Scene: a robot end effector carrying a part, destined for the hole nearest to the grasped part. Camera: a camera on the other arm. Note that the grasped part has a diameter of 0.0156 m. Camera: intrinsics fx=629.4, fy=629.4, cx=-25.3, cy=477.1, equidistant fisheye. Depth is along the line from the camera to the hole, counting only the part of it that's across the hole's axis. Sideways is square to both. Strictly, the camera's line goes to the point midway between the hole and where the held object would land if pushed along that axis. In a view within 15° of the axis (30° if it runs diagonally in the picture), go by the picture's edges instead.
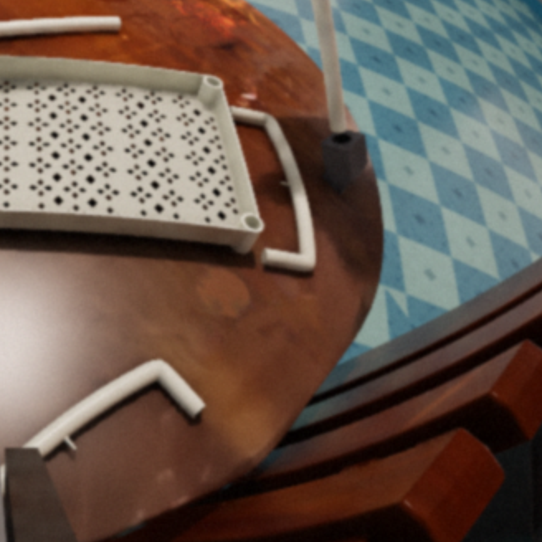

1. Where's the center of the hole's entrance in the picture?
(341, 138)
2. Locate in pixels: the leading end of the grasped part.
(338, 128)
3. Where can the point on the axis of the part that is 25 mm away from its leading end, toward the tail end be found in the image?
(336, 106)
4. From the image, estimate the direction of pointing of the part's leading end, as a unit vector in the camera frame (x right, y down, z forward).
[0.44, 0.46, 0.77]
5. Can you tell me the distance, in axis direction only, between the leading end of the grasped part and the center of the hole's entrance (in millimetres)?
9.9
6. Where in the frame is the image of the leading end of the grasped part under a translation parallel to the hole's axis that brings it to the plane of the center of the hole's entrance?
(339, 137)
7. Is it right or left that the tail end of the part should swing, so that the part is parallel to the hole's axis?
left
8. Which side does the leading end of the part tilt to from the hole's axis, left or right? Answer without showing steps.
left
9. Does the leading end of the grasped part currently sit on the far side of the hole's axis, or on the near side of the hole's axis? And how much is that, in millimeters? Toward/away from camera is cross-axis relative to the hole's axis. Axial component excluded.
Hard to tell from this view: probably between 6.0 mm to the near side and 8.0 mm to the far side. A closer look or another angle would help.
